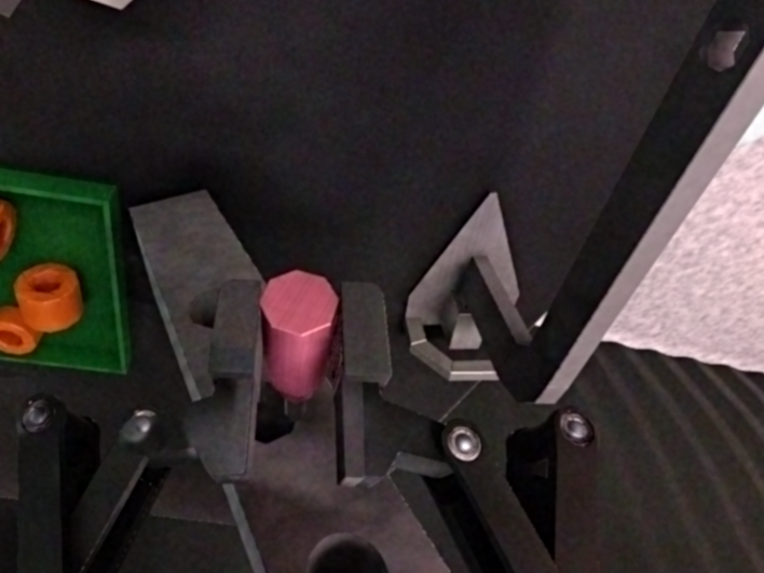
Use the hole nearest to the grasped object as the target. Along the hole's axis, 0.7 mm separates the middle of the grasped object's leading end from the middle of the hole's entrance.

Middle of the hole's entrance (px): (265,410)
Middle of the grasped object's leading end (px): (294,418)
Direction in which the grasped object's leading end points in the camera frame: [0.01, 0.63, 0.78]
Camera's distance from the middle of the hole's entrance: 13.7 cm
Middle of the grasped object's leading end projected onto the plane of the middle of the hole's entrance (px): (294,419)
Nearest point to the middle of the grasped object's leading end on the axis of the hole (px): (265,409)
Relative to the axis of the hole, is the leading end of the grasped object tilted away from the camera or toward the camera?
Away
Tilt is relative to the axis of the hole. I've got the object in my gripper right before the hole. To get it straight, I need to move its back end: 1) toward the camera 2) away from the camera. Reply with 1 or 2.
2
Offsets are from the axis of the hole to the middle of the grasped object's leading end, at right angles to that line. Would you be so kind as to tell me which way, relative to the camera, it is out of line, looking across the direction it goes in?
Toward the camera
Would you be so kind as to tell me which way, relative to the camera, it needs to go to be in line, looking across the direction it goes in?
Away from the camera
